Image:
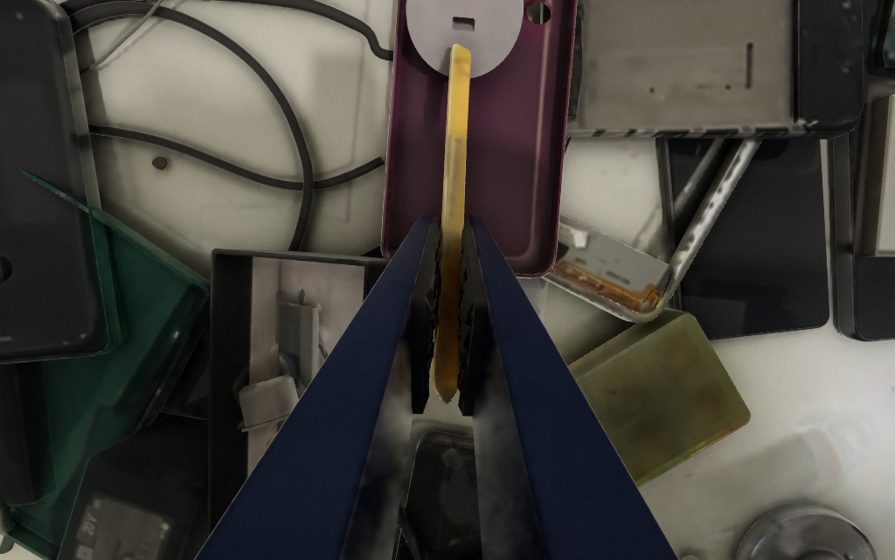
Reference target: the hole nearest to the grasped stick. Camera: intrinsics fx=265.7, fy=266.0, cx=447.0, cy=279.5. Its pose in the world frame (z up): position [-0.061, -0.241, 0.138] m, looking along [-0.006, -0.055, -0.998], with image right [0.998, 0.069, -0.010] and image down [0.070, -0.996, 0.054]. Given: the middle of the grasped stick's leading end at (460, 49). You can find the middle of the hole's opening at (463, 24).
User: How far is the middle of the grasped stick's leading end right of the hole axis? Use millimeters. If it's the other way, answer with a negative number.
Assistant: 0
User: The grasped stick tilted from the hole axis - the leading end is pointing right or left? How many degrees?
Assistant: left, 1.0°
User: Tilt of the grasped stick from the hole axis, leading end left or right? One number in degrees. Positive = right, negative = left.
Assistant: -1.0
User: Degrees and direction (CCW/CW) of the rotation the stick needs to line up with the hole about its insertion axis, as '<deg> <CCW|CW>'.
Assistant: 17.9 CCW
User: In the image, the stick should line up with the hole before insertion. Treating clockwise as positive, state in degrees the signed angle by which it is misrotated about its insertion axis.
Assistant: +17.9°
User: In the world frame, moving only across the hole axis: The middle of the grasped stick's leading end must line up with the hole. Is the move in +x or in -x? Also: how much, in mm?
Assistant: 0 mm
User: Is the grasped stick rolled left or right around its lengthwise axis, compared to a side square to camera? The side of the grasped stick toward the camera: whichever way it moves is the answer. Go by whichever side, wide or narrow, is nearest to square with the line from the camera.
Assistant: right
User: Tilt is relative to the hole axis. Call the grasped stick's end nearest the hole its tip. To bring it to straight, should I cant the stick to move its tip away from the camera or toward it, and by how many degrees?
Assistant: Tip away from the camera, 1.6°
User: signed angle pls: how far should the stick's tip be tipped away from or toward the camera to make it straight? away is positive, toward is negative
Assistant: +1.6°
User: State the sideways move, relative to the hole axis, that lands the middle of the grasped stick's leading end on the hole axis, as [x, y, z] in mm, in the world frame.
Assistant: [0.4, 1.2, 4.1]
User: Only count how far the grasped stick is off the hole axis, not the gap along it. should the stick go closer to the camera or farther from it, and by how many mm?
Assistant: closer to the camera, 4 mm
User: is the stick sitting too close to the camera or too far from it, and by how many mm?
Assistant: too far from the camera, 4 mm
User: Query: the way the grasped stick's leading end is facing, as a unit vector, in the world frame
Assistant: [-0.02, 0.97, -0.25]
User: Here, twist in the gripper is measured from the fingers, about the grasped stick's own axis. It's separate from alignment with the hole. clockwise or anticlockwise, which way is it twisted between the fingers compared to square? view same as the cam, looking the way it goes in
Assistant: clockwise
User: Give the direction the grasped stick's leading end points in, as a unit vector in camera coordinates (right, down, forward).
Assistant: [0.05, -0.98, 0.20]
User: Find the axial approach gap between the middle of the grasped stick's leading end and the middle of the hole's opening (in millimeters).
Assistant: 5 mm
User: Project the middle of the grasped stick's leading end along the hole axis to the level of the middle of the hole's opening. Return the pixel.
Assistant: (461, 38)
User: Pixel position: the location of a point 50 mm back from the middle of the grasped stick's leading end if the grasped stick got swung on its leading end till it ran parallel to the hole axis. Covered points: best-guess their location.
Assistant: (450, 182)
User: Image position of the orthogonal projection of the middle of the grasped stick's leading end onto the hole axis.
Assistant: (462, 35)
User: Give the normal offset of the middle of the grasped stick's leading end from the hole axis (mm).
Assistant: 4 mm
